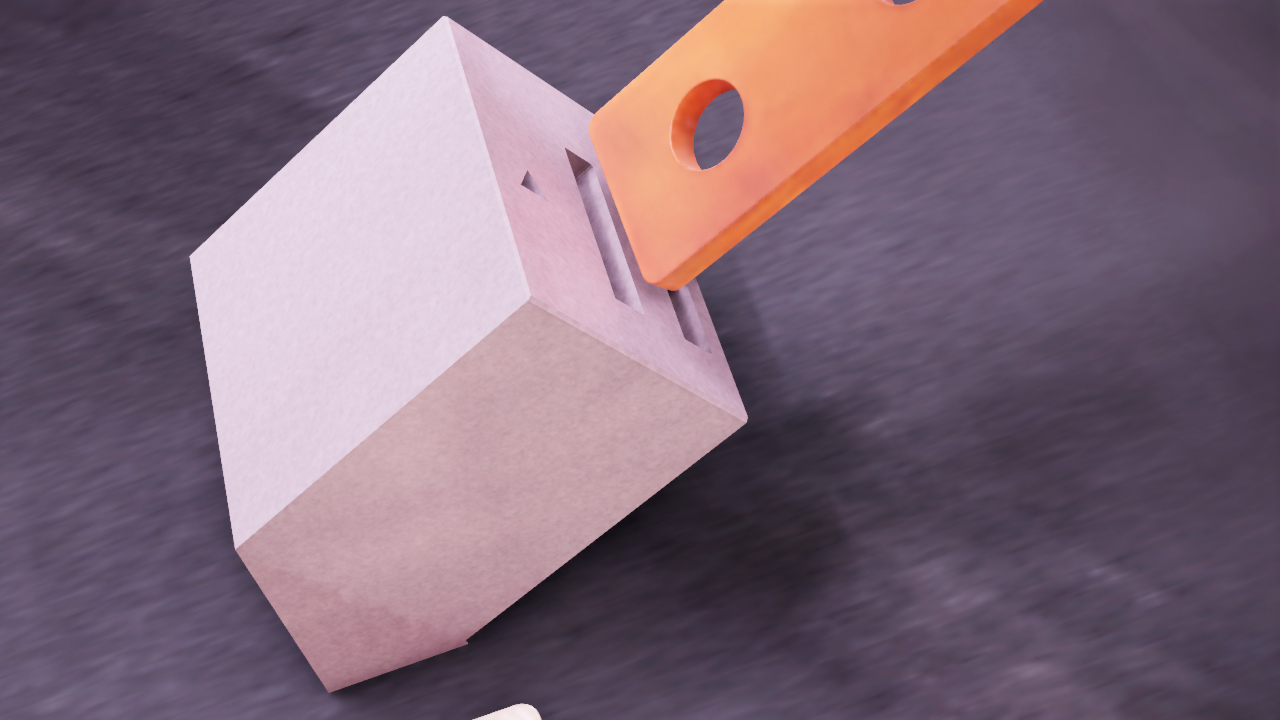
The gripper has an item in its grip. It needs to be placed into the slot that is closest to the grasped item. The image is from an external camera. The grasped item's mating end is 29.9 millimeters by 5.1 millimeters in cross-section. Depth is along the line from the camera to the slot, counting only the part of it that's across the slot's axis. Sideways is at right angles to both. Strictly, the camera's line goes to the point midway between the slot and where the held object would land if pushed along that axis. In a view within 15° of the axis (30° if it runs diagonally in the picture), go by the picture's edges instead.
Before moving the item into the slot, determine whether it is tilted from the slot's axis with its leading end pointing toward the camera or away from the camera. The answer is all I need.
Away
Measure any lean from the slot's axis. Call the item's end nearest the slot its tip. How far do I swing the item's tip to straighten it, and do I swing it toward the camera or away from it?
6°, toward the camera
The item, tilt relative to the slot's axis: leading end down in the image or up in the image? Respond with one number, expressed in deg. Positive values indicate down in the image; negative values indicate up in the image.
-1
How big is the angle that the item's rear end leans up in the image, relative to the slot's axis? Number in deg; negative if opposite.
-1
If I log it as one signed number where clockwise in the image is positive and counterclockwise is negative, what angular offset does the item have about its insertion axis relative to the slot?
-10°
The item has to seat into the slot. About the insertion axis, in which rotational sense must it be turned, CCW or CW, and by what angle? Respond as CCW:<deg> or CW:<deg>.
CW:10
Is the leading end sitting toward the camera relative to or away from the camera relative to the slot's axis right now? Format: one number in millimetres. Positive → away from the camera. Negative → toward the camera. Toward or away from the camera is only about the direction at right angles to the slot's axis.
0
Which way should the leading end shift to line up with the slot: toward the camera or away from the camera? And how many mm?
0 mm
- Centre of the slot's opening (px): [603, 229]
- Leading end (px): [626, 209]
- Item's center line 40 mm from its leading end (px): [836, 34]
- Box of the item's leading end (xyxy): [583, 124, 670, 297]
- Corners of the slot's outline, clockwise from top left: [564, 147], [593, 165], [645, 315], [615, 298]
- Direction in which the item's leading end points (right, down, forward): [-0.69, 0.54, 0.48]
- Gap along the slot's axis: 4 mm
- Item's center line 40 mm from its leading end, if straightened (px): [841, 26]
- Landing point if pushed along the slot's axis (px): [603, 228]
